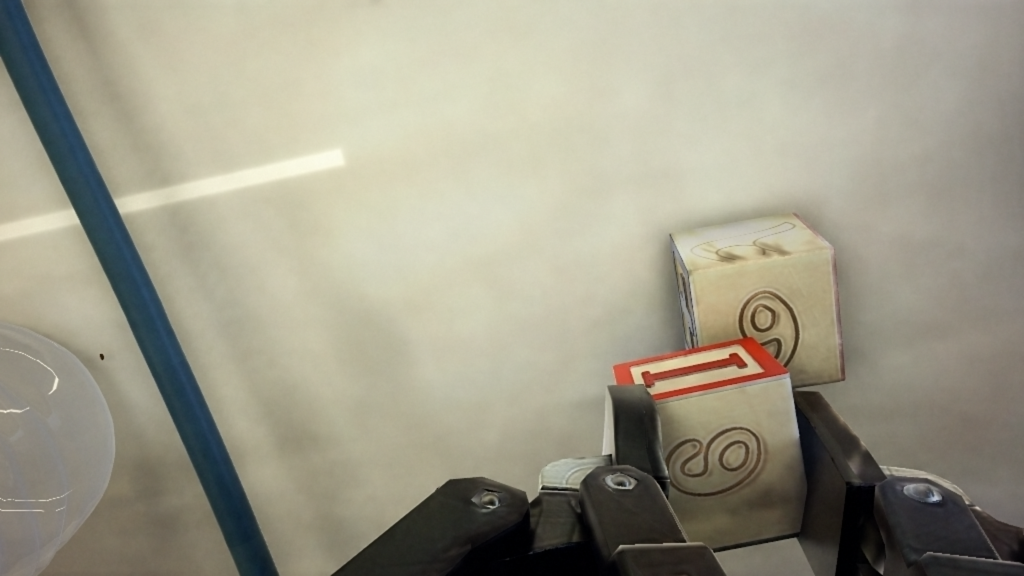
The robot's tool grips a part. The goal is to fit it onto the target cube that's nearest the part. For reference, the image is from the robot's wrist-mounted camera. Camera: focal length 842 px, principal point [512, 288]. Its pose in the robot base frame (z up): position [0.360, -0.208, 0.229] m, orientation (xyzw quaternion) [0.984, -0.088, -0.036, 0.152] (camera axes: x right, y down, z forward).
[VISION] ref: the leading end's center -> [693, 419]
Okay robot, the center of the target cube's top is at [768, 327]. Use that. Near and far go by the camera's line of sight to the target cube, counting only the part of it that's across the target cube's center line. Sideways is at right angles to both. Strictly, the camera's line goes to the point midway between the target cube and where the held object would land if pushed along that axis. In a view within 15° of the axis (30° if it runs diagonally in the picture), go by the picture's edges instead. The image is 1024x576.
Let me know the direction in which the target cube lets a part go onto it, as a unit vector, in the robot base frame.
[0.00, 0.00, -1.00]
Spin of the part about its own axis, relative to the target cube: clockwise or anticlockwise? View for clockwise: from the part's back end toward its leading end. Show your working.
Across its leading end, its midline runs from [624, 432] to [763, 406]
Matched to the target cube, that would run from [624, 430] to [764, 408]
So it's rolled about 2° anticlockwise
So: anticlockwise
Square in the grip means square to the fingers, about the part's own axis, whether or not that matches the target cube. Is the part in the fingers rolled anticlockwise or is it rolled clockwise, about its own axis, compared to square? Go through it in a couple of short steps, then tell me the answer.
Across its leading end, its midline runs from [624, 432] to [763, 406]
Square in the fingers, that would run from [623, 417] to [764, 421]
So it's rolled about 13° anticlockwise
So: anticlockwise
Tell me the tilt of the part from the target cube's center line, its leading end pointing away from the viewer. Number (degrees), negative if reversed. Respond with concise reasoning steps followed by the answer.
If it were straight, the part would be seen about 28° from end-on
It's seen about 20° from end-on
Its back end leans 28 - 20 = 8° toward the viewer, so its leading end points away from the viewer
So: 8
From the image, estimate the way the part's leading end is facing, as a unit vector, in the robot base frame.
[-0.03, -0.15, -0.99]
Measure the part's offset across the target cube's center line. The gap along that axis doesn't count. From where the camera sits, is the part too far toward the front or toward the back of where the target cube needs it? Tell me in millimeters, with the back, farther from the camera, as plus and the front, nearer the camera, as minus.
+9.3 mm
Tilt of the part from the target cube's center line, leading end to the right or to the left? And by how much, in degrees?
4° left
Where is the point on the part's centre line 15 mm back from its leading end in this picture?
[707, 443]
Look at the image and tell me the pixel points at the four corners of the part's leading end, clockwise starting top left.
[611, 362], [751, 336], [775, 475], [638, 499]
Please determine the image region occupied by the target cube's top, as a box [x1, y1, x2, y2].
[687, 246, 846, 403]
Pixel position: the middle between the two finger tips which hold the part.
[702, 437]
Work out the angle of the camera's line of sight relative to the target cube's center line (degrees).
25
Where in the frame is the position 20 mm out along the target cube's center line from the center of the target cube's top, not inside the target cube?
[794, 365]
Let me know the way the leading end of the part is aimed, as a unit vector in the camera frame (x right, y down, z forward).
[0.04, -0.16, 0.99]
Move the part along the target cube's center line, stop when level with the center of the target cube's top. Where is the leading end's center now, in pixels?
[689, 407]
